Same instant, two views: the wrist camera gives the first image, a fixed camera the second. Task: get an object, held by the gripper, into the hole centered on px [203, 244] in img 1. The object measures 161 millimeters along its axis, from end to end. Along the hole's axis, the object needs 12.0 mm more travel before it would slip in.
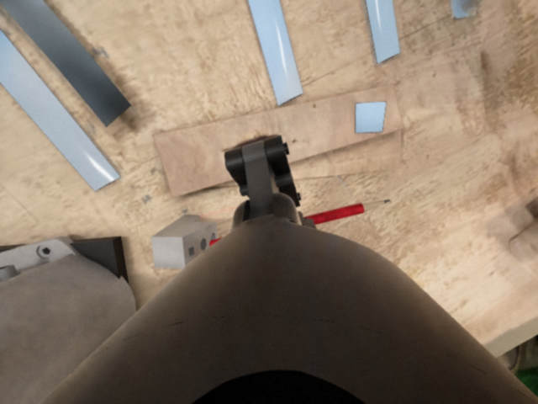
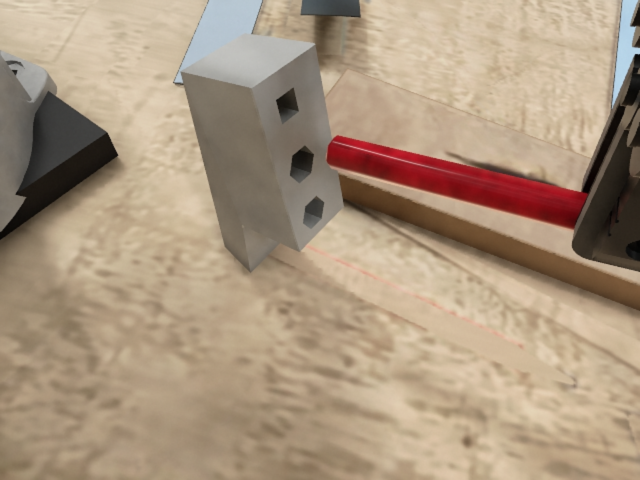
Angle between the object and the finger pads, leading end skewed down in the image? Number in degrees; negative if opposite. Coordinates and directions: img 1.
0
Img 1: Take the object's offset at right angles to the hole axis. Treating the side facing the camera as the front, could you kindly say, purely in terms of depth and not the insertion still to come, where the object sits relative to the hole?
In front of it
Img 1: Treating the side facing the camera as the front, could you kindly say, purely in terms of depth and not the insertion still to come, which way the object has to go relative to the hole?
Toward the back
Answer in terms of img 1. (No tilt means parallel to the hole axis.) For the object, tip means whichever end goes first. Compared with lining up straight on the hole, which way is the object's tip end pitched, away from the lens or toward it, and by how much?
Toward the lens, 3°
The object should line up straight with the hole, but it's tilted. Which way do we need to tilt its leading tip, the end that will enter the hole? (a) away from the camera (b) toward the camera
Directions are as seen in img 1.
a
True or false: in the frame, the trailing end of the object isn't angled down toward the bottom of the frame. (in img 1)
True
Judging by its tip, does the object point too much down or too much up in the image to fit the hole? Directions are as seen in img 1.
down
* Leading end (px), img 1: [211, 245]
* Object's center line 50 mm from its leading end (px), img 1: [263, 232]
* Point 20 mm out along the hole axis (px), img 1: [222, 244]
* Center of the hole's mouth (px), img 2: [302, 164]
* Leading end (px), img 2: [331, 151]
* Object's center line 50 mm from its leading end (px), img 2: [511, 196]
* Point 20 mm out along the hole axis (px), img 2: [354, 182]
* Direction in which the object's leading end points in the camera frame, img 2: [-0.90, -0.29, 0.33]
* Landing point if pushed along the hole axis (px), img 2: [299, 142]
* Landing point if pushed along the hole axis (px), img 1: [199, 245]
